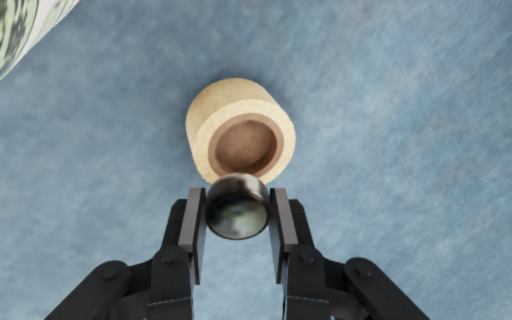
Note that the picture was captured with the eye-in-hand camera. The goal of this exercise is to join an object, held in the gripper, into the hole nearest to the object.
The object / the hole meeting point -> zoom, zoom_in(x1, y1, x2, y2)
zoom_in(130, 90, 300, 260)
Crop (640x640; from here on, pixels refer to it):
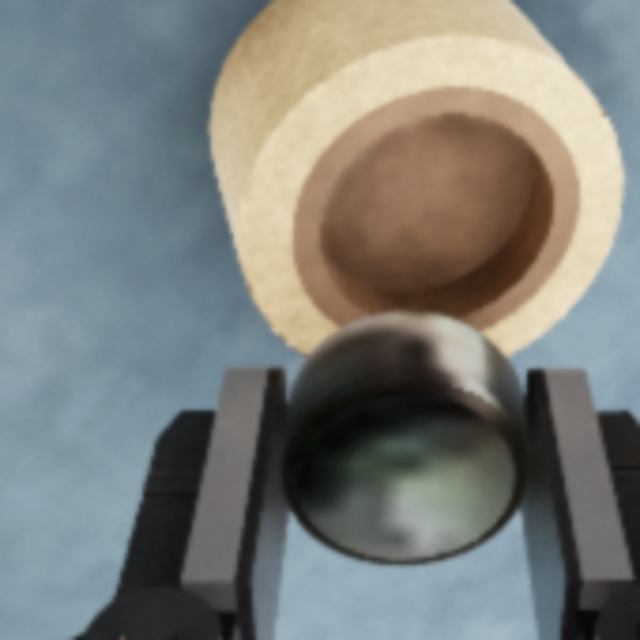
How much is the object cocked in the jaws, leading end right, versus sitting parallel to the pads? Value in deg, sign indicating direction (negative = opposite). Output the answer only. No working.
-1
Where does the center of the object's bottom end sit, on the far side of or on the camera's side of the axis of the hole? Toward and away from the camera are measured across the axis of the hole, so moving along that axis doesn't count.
far side
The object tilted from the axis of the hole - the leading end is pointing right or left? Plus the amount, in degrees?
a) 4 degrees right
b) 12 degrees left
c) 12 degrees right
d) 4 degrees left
c
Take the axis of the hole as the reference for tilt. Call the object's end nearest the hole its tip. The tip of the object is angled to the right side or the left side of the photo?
It is angled to the right side.
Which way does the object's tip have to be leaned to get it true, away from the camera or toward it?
Toward
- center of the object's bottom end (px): (405, 406)
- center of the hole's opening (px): (439, 224)
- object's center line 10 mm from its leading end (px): (407, 458)
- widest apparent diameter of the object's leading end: 235 px
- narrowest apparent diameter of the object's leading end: 183 px
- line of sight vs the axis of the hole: 34 degrees
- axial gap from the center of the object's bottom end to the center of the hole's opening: 15.4 mm
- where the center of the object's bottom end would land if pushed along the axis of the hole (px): (378, 337)
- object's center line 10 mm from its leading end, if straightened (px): (425, 456)
